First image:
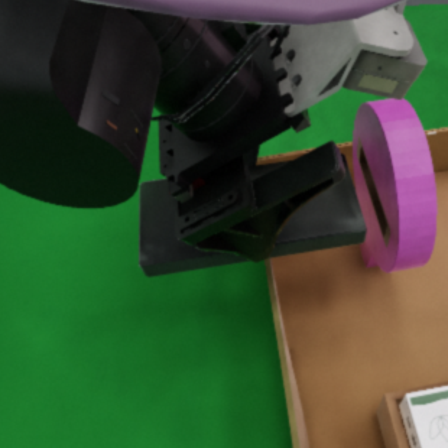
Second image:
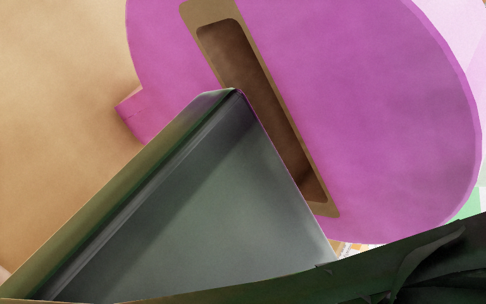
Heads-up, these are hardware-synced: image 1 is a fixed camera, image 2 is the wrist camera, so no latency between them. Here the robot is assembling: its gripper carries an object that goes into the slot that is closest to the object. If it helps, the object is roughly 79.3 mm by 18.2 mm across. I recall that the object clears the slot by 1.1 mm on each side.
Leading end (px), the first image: (355,196)
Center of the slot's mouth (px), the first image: (372,190)
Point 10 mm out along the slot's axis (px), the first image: (360,191)
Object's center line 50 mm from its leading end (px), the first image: (290,205)
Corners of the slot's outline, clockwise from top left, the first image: (361,144), (387,223), (384,238), (359,161)
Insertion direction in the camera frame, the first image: [0.98, -0.17, 0.07]
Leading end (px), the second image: (279,182)
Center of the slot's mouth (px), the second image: (268,124)
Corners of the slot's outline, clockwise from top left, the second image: (192,29), (235,15), (330,204), (289,197)
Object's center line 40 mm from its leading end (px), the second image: (208,282)
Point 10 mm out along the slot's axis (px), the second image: (253,142)
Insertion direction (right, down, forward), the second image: [0.54, -0.67, 0.51]
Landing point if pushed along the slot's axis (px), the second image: (303,148)
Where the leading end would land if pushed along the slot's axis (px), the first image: (377,192)

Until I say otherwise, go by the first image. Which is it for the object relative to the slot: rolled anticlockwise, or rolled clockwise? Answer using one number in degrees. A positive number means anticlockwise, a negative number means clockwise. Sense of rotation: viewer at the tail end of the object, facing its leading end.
2

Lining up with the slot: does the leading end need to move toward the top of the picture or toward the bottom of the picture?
Up

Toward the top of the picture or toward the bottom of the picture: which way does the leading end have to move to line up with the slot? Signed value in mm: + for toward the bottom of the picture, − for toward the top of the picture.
-2.5

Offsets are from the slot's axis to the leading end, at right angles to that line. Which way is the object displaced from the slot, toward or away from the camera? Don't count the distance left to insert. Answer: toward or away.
toward

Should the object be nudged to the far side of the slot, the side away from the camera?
Yes

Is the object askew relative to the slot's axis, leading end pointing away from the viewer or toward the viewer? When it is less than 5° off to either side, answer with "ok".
ok

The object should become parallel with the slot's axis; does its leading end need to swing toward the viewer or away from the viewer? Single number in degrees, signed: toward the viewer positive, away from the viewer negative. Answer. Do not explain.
0
